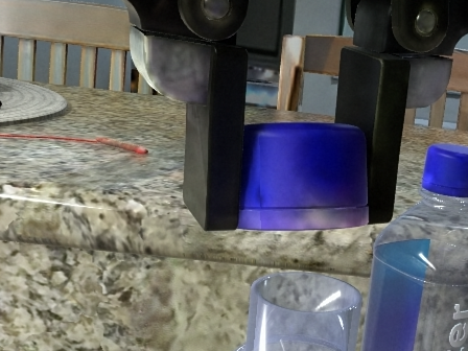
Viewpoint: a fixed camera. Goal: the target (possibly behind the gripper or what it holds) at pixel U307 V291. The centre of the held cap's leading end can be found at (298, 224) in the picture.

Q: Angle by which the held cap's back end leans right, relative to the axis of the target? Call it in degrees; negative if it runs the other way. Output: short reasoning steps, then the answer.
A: Lower end at (298, 224)
20 mm back along its center line: (296, 133)
If it were straight, that would be at (307, 134)
The difference has a component of 11.0 px left
At about 4.68 px/mm, that's 11.0 / 4.68 = 2.4 mm
Its back end leans asin(2.4 / 20) = 7° that way, so its lower end points right
Answer: -7

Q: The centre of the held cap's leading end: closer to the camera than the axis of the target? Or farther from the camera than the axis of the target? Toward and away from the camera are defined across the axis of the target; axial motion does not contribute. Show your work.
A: Lower end at (298, 224), target at (307, 291)
Gap along the axis ≈ 15.1 mm
Pushed straight on, it lands at (292, 288)
Its miss has a component of 2.4 px farther from the camera
Scale that way ≈ 1.66 px/mm
Offset = 2.4 / 1.66 = 1.4 mm
Answer: Farther

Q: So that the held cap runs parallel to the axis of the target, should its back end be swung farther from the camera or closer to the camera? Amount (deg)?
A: 12° closer

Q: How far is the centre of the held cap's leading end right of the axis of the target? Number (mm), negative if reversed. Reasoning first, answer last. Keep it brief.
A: Lower end at (298, 224), target at (307, 291)
Gap along the axis ≈ 15.1 mm
Pushed straight on, it lands at (292, 288)
Its miss has a component of 15.0 px left
Scale that way ≈ 4.43 px/mm
Offset = 15.0 / 4.43 = 3.4 mm
Answer: -3.4
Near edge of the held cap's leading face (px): (295, 230)
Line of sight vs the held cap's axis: 86°
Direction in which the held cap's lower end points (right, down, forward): [0.01, 0.99, 0.10]
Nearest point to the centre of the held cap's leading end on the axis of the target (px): (313, 228)
